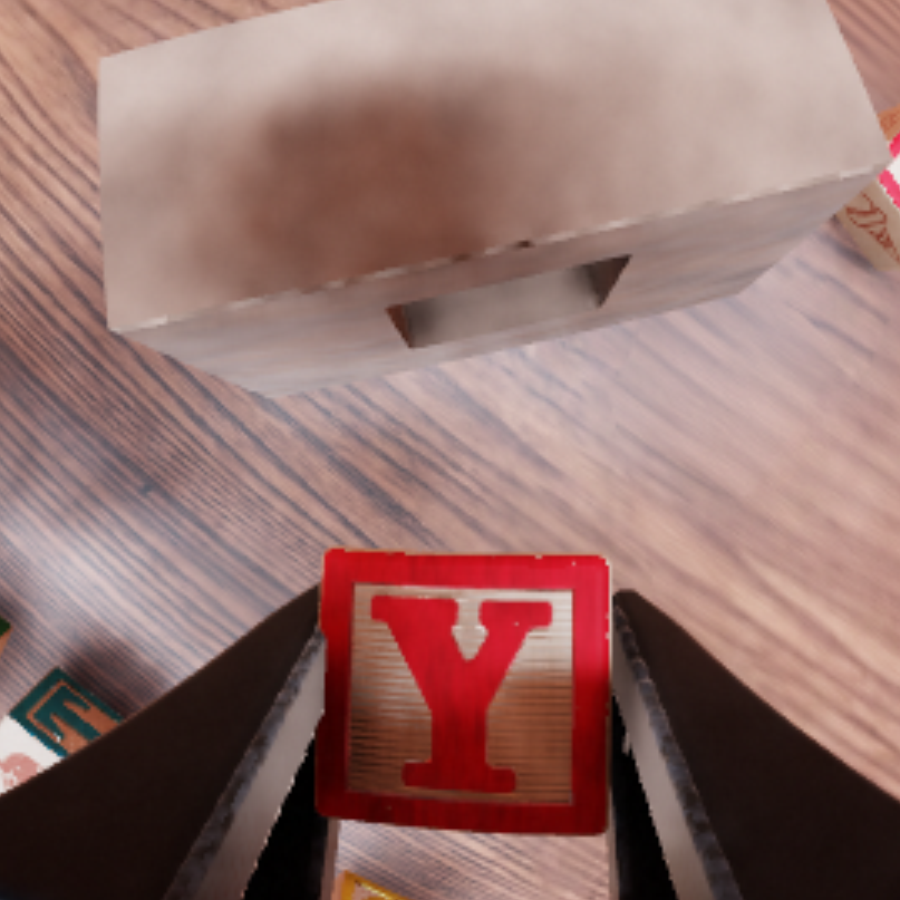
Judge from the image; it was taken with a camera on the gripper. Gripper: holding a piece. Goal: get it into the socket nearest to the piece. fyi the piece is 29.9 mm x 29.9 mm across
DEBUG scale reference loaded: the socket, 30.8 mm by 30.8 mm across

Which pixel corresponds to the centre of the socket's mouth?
(507, 308)

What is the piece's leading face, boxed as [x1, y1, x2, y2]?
[319, 544, 611, 561]

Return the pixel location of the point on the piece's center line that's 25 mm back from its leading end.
(477, 761)

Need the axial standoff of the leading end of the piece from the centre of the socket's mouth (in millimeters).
31 mm

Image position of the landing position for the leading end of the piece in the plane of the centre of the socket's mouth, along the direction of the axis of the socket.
(425, 306)

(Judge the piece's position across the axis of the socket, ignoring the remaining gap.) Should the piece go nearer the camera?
No

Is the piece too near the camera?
Yes

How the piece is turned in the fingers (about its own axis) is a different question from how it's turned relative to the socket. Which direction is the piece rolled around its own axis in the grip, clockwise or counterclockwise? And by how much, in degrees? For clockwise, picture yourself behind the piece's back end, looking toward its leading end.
Counterclockwise, 7 deg

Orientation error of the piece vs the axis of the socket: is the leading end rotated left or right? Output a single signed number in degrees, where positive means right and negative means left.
14

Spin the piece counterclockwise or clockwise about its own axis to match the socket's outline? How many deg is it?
Clockwise, 6 deg

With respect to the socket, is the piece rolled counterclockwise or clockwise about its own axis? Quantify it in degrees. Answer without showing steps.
Counterclockwise, 6 deg

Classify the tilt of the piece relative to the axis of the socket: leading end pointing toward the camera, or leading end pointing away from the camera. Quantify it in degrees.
Away, 8 deg

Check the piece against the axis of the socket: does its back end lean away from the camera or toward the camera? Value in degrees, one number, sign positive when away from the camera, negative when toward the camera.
-8

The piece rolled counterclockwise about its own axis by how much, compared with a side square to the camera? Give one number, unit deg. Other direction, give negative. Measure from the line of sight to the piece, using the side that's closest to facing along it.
8
